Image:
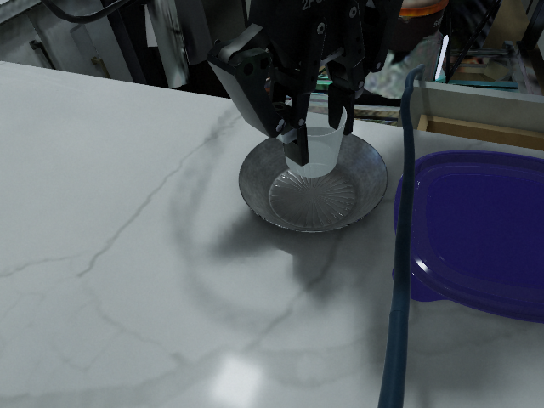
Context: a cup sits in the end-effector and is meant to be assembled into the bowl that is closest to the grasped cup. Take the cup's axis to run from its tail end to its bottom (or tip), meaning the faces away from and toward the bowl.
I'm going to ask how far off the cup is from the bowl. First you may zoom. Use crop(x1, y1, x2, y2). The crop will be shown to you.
crop(130, 50, 400, 320)
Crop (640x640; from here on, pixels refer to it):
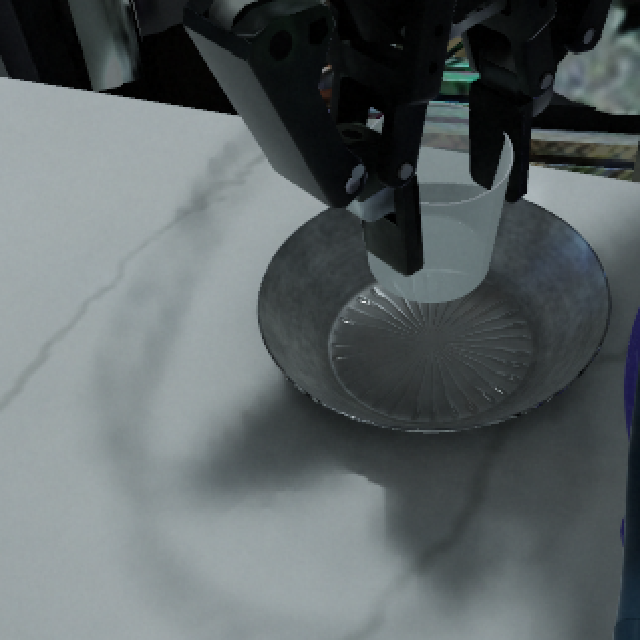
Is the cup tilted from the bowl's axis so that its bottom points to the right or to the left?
Left
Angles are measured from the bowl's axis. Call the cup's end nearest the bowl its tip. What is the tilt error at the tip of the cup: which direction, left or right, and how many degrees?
Left, 3°
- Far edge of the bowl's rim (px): (428, 183)
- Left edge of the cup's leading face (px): (368, 256)
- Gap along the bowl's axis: 0.0248 m
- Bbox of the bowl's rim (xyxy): [260, 183, 607, 426]
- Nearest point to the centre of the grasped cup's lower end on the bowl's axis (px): (429, 240)
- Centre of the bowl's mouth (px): (429, 290)
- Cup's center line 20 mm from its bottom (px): (431, 217)
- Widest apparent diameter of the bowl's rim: 348 px
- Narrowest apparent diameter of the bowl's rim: 242 px
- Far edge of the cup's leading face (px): (428, 214)
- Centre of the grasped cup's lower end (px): (428, 257)
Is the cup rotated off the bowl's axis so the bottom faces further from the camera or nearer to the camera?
Further
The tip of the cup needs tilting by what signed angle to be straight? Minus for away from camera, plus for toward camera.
+6°
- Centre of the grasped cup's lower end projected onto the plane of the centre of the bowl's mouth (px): (429, 307)
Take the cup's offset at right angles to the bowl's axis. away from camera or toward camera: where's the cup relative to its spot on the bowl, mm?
toward camera, 9.2 mm
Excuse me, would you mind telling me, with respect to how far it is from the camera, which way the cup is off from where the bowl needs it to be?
Too near the camera
